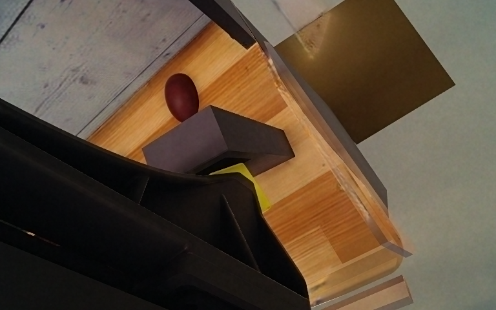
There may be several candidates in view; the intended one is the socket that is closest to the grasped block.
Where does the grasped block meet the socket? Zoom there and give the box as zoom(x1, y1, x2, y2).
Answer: zoom(130, 90, 290, 250)
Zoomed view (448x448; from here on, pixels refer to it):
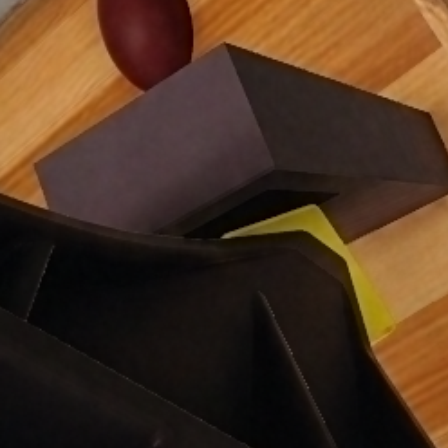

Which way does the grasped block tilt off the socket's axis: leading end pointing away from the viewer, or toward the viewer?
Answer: Away

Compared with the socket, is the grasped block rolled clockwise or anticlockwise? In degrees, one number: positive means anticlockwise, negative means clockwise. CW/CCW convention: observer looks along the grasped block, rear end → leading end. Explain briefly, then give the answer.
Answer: Across its leading end, its midline runs from (187, 291) to (273, 213)
Matched to the socket, that would run from (177, 294) to (283, 211)
So it's rolled about 13° anticlockwise
Final answer: +13

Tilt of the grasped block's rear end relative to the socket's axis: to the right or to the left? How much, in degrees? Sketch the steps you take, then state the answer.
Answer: Leading end at (228, 254)
10 mm back along its center line: (255, 297)
If it were straight, that would be at (247, 301)
The difference has a component of 8.9 px to the right
At about 5.28 px/mm, that's 8.9 / 5.28 = 1.7 mm
Its rear end leans asin(1.7 / 10) = 10° that way, so its leading end points to the left
Final answer: 10° right
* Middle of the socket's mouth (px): (244, 225)
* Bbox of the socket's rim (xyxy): [136, 189, 341, 260]
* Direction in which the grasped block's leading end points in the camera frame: [-0.54, -0.81, 0.23]
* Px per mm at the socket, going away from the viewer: 1.0
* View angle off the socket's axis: 78°
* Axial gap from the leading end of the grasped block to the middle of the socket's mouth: 4.2 mm
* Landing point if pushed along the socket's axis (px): (220, 234)
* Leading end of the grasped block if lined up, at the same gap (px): (251, 244)
